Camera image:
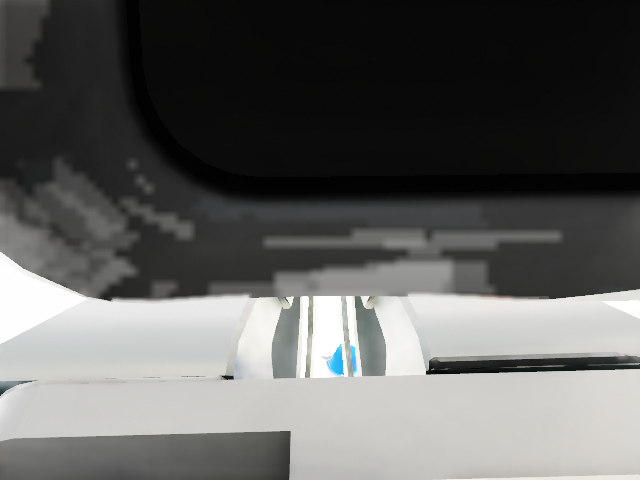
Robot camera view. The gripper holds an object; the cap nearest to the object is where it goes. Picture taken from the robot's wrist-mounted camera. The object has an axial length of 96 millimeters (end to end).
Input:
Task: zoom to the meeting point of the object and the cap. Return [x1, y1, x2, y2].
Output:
[290, 300, 410, 420]
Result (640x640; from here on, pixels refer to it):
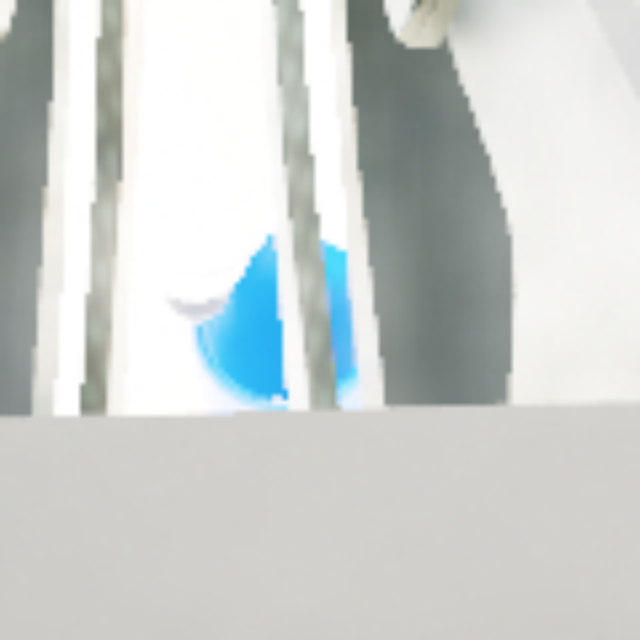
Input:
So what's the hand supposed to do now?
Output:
Swing the object's top 3° to the left, pivoting on its leading end. Move the object 4.8 mm to the right. Then guide it straight in.
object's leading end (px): x=196, y=309
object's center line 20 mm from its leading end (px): x=192, y=146
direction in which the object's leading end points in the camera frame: [0.02, 0.55, 0.84]
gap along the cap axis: 2.0 mm
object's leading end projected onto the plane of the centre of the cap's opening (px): x=198, y=323
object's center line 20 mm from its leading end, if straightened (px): x=169, y=153
